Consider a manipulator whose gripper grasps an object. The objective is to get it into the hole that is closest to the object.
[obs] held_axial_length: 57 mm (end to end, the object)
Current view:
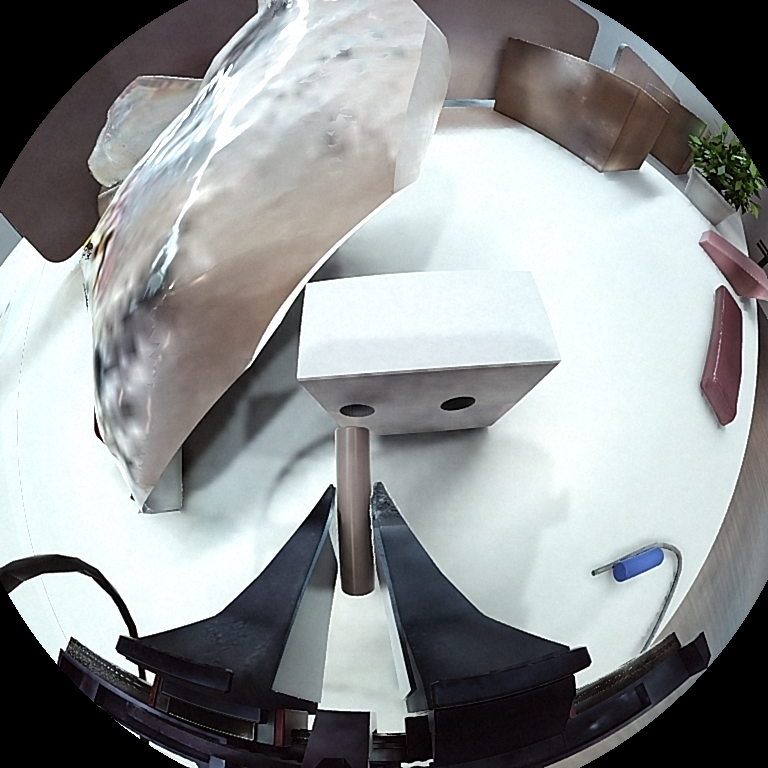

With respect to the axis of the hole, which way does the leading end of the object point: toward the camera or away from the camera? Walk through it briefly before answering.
If it were straight, the object would be seen about 77° from end-on
It's seen about 82° from end-on
Its rear end leans 82 - 77 = 5° away from the camera, so its leading end points toward the camera
So: toward
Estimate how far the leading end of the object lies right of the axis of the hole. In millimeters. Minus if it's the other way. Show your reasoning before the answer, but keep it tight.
Leading end at [352, 429], hole at [357, 411]
Gap along the axis ≈ 9.7 mm
Pushed straight in, it lands at [352, 403]
Its miss has a component of 4.8 px left
Scale that way ≈ 2.65 px/mm
Offset = 4.8 / 2.65 = 1.8 mm
So: -1.8
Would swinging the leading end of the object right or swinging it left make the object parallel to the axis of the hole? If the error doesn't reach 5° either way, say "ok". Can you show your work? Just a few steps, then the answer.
Leading end at [352, 429]
50 mm back along its center line: [357, 569]
If it were straight, that would be at [357, 572]
The difference has a component of 0.2 px left
At about 2.95 px/mm, that's 0.2 / 2.95 = 0.1 mm
Its rear end leans asin(0.1 / 50) = 0° that way
So: ok
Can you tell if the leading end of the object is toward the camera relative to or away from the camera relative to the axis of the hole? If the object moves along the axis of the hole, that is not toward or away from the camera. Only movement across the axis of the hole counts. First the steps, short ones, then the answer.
Leading end at [352, 429], hole at [357, 411]
Gap along the axis ≈ 9.7 mm
Pushed straight in, it lands at [352, 403]
Its miss has a component of 8.2 px toward the camera
Scale that way ≈ 0.77 px/mm
Offset = 8.2 / 0.77 = 10.6 mm
So: toward
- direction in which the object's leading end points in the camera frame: [-0.04, -0.96, 0.29]
